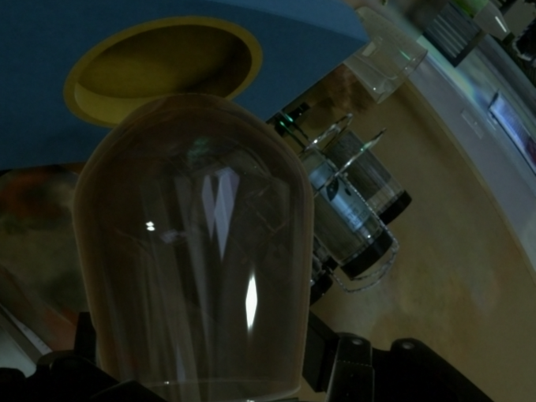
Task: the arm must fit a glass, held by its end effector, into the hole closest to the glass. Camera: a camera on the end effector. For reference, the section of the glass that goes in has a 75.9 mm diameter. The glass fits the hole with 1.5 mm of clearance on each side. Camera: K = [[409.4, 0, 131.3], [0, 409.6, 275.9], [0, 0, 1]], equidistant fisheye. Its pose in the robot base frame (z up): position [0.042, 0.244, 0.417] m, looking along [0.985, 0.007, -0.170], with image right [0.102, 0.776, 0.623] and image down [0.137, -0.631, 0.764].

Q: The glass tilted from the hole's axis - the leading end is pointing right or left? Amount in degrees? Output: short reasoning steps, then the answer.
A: Leading end at x=184, y=124
50 mm back along its center line: x=195, y=239
If it were straight, that would be at x=214, y=239
The difference has a component of 18.5 px left
At about 2.57 px/mm, that's 18.5 / 2.57 = 7.2 mm
Its back end leans asin(7.2 / 50) = 8° that way, so its leading end points right
Answer: 8 degrees right
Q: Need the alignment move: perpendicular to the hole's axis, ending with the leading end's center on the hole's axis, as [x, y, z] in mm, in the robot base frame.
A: [-0.5, -2.9, -1.5]
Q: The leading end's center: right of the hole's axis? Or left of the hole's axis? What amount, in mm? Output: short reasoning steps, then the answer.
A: Leading end at x=184, y=124, hole at x=165, y=82
Gap along the axis ≈ 22.2 mm
Pushed straight in, it lands at x=172, y=81
Its miss has a component of 7.3 px right
Scale that way ≈ 2.28 px/mm
Offset = 7.3 / 2.28 = 3.2 mm
Answer: 3.2 mm right
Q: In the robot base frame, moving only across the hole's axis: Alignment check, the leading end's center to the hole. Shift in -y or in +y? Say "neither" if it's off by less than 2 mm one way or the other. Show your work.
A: Move right ≈ -3.2 mm, along [-0.14, 0.88, 0.46]
Move away from the camera ≈ -1.0 mm, along [0.99, 0.15, 0.01]
y: -3.2 × 0.88 + -1.0 × 0.15 = -3.0 mm
Answer: -y
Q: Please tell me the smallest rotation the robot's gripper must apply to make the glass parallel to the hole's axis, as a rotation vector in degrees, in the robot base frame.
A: [-9, 4, 3]
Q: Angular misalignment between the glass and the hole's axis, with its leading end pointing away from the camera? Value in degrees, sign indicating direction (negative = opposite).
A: 6
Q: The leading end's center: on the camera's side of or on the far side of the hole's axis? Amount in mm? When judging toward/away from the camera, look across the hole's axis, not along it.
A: 1.0 mm to the far side
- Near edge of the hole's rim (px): x=148, y=30
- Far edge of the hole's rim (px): x=176, y=118
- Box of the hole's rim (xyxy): [75, 24, 251, 124]
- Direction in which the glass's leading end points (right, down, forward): [-0.04, -0.99, 0.15]
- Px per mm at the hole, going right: 2.3
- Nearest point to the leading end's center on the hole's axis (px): x=177, y=125
